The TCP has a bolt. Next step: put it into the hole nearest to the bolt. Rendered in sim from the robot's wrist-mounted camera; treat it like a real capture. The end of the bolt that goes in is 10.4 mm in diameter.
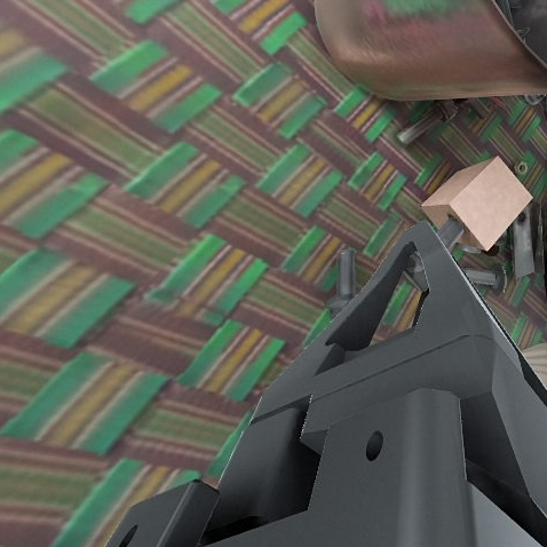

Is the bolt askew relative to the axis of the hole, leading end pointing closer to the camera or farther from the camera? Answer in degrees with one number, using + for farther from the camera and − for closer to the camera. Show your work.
If it were straight, the bolt would be seen about 76° from end-on
It's seen about 72° from end-on
Its back end leans 76 - 72 = 4° closer to the camera, so its leading end points farther from the camera
Final answer: +4
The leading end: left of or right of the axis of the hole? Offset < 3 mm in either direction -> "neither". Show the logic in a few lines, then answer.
Leading end at (457, 223), hole at (456, 222)
Gap along the axis ≈ 1.5 mm
Pushed straight in, it lands at (459, 221)
Its miss has a component of 1.6 px right
Scale that way ≈ 1.88 px/mm
Offset = 1.6 / 1.88 = 0.9 mm
Final answer: neither
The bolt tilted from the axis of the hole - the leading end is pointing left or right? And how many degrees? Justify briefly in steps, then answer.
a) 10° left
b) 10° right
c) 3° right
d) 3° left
Leading end at (457, 223)
30 mm back along its center line: (419, 268)
If it were straight, that would be at (416, 266)
The difference has a component of 3.9 px right
At about 2.15 px/mm, that's 3.9 / 2.15 = 1.8 mm
Its back end leans asin(1.8 / 30) = 3° that way, so its leading end points left
Final answer: d
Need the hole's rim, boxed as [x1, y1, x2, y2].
[447, 213, 464, 231]
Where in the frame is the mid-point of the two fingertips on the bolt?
(429, 244)
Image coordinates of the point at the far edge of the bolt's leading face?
(455, 225)
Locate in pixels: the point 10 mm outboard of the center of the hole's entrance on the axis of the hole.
(443, 235)
